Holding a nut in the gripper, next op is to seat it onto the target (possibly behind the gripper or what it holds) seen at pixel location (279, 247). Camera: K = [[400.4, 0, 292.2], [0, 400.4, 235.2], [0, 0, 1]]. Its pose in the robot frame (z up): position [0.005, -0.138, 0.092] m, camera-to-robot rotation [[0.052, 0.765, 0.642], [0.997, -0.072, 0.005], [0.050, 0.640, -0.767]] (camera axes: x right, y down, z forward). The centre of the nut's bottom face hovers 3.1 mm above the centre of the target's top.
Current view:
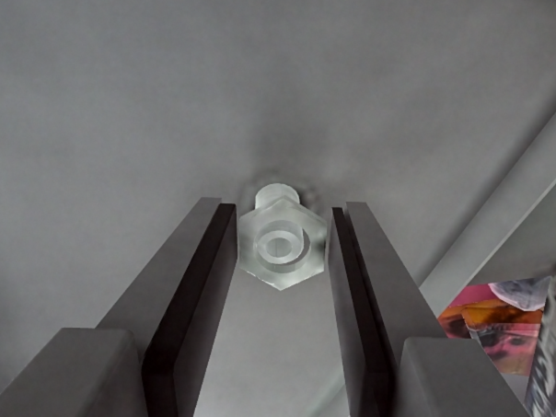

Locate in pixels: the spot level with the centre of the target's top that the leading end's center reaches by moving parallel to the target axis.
(282, 231)
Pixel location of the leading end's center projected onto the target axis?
(279, 257)
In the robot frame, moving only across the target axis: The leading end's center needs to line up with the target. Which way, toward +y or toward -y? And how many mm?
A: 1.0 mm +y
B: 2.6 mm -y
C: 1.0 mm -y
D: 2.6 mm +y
C
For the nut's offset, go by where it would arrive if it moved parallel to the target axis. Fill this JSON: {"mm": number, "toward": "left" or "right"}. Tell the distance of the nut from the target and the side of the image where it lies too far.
{"mm": 0.8, "toward": "right"}
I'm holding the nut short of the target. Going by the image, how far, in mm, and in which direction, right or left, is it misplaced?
0.8 mm, right
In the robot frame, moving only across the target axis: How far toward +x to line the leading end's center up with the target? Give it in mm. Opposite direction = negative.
4.7
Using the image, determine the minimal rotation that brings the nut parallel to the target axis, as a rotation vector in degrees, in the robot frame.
[-3, 19, 0]
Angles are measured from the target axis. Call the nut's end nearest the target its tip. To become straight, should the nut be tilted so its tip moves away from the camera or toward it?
It should be tilted so its tip moves toward the camera.
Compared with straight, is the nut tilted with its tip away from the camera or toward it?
It's tilted with its tip away from the camera.
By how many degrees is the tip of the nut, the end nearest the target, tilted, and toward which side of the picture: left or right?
4° to the right
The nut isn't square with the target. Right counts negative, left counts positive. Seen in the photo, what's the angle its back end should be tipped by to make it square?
-4°
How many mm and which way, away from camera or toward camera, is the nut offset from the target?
4.7 mm toward the camera.
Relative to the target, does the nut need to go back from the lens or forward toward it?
Back from the lens, 4.7 mm.
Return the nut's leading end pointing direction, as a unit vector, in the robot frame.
[0.33, 0.05, -0.94]
